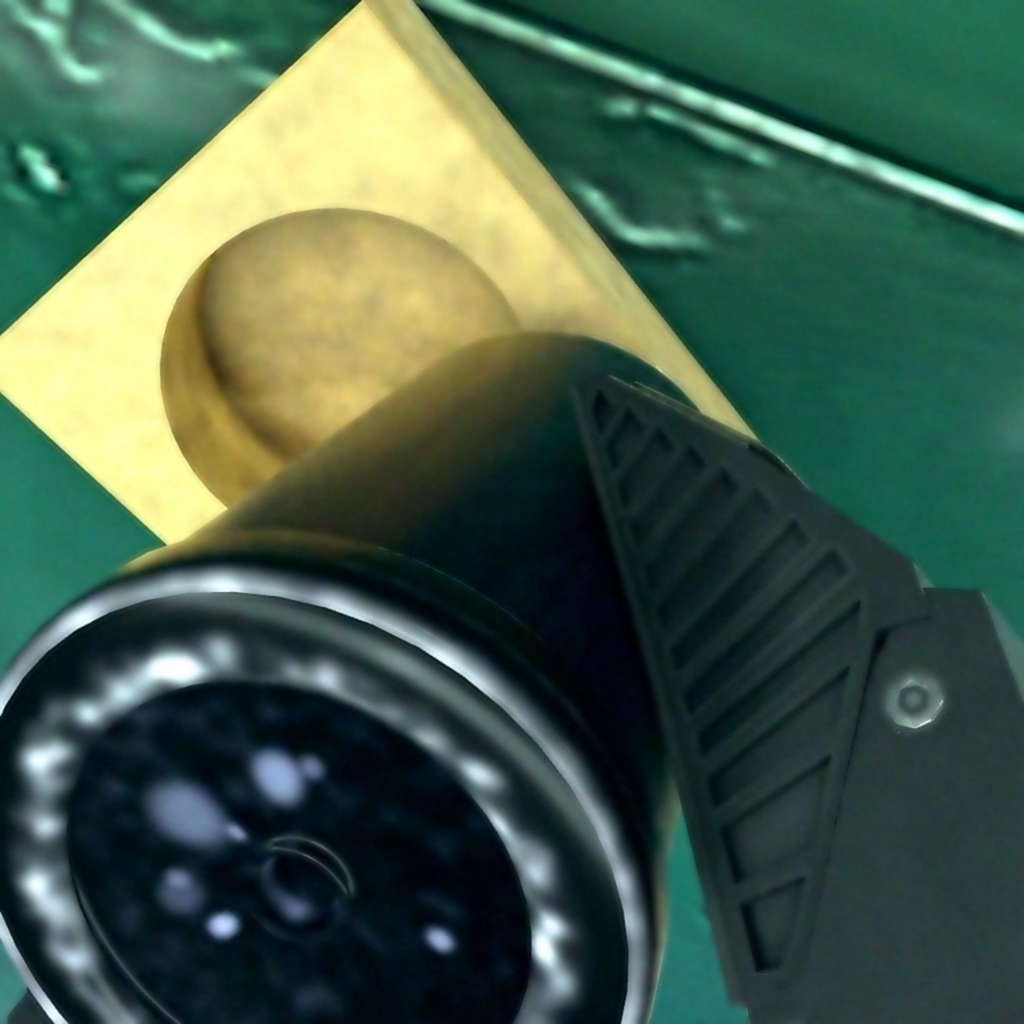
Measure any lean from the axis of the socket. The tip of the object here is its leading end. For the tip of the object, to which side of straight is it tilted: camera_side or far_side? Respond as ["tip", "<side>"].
["tip", "far_side"]
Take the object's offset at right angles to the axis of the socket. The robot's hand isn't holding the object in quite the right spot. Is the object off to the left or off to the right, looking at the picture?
It's off to the right.
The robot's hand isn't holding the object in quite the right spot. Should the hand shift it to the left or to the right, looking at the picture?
It should shift it to the left.
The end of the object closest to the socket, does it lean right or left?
It leans right.
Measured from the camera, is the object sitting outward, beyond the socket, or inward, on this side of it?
Outward
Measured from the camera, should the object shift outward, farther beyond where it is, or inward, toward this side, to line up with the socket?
Inward
